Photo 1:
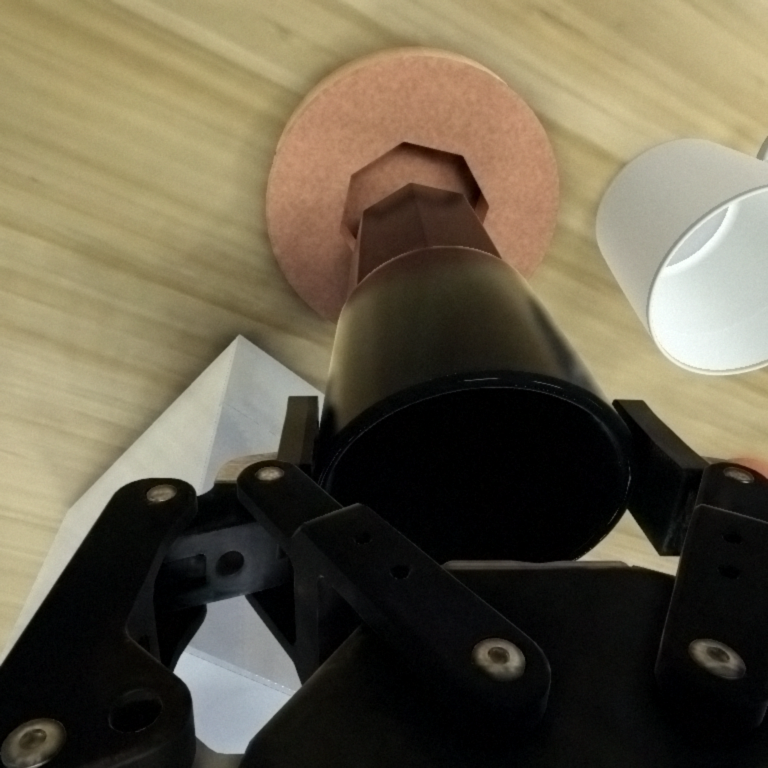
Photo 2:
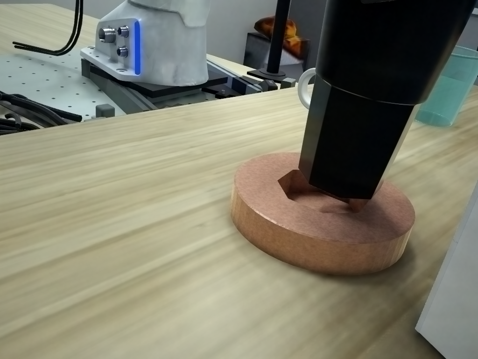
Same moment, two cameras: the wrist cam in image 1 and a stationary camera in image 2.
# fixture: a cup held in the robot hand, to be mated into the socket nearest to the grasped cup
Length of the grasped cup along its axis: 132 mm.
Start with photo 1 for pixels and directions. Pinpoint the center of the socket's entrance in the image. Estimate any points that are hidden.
(413, 219)

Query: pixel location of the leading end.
(418, 247)

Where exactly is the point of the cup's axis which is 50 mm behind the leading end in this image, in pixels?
(433, 316)

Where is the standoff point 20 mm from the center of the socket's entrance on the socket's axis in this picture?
(419, 238)

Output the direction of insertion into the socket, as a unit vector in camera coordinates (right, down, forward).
[-0.06, -0.59, 0.81]

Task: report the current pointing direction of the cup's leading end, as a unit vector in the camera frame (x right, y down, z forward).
[-0.06, -0.63, 0.78]

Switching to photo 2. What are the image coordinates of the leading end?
(338, 178)

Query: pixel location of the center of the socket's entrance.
(323, 189)

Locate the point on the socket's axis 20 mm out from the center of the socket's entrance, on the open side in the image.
(330, 162)

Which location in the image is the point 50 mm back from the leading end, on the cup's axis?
(363, 104)

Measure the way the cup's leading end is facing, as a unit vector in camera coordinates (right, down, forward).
[-0.18, 0.86, 0.47]

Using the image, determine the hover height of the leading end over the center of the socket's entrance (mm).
10 mm

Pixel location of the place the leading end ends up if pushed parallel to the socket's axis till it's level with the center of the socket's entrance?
(335, 192)

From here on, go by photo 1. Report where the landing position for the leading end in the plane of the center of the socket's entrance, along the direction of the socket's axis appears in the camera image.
(416, 237)

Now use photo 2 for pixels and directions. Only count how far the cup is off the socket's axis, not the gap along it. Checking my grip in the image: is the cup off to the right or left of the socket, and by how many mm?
Right, 8 mm

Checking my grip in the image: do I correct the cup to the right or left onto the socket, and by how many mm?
Left, 8 mm

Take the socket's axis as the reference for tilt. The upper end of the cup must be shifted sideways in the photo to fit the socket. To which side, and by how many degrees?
Left, 3°

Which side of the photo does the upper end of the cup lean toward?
The right.
